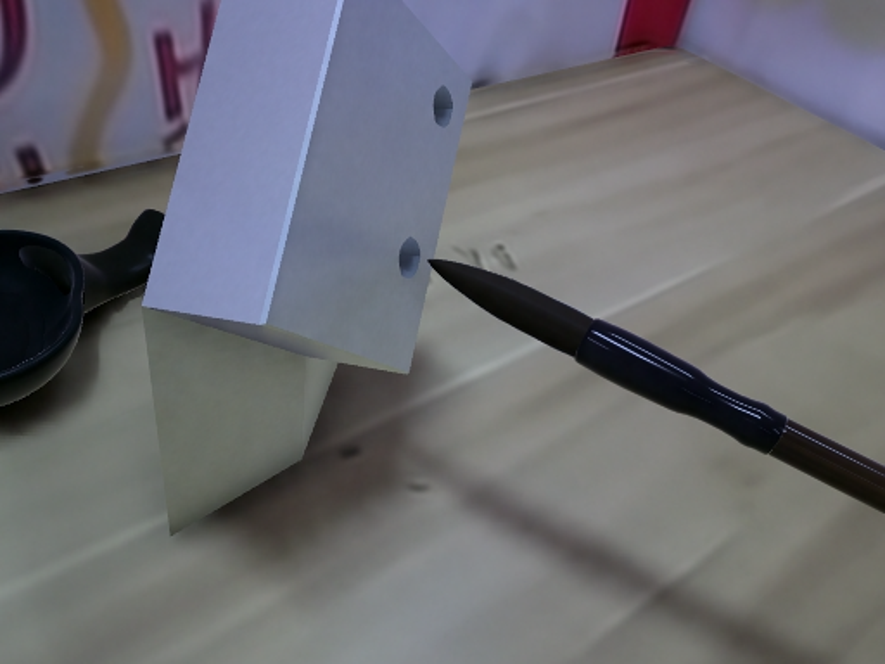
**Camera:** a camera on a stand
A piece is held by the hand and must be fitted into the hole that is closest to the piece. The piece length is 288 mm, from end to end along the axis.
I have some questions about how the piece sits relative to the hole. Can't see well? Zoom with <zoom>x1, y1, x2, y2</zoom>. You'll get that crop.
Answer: <zoom>350, 150, 590, 390</zoom>
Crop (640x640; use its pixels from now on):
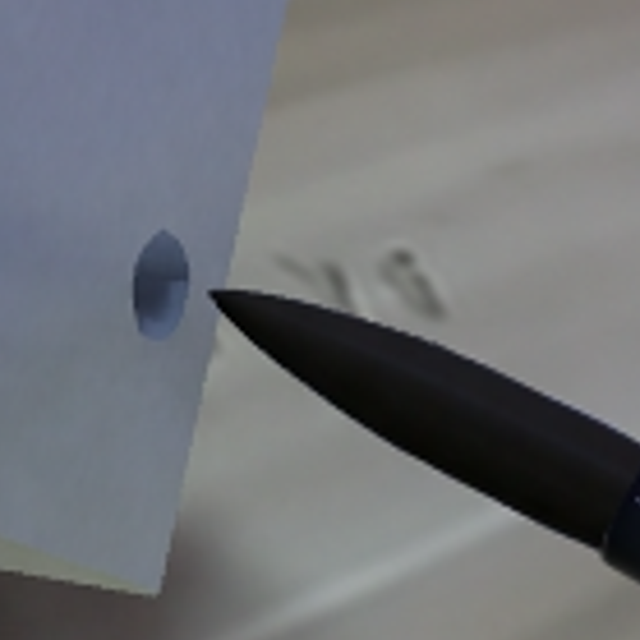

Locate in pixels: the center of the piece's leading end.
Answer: [210, 292]

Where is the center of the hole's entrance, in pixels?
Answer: [161, 286]

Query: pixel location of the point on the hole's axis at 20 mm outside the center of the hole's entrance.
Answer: [396, 309]

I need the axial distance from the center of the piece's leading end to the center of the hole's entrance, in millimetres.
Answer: 4.6

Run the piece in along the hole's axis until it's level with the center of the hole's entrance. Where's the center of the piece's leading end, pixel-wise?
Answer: [157, 286]

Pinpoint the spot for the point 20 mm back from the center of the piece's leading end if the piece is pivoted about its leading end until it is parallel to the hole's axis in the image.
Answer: [451, 316]

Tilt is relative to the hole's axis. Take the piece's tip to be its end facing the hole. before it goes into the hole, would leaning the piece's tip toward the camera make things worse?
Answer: yes

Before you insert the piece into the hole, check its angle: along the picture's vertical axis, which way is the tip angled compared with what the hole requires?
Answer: Up
